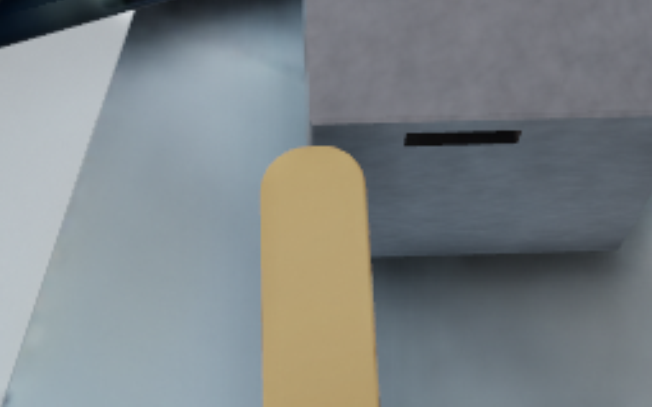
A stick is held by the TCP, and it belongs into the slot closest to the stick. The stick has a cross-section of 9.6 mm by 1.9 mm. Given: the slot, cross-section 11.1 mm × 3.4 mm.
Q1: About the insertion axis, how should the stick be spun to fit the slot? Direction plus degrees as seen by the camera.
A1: CW 7°
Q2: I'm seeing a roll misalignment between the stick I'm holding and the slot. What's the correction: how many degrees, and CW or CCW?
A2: 7° CW
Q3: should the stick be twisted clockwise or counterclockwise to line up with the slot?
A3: clockwise
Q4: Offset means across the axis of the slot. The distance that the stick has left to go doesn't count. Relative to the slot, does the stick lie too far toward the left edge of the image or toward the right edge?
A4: It lies too far toward the left edge.
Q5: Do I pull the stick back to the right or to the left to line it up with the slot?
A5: right
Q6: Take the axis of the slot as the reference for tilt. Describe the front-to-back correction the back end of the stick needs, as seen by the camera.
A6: Leaning away from the camera
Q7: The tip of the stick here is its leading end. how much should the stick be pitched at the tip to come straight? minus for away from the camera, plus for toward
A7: +6°
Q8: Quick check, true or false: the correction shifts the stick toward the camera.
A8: False
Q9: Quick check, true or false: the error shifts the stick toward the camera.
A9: True
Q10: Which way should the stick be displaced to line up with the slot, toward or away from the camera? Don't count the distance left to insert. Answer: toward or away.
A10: away
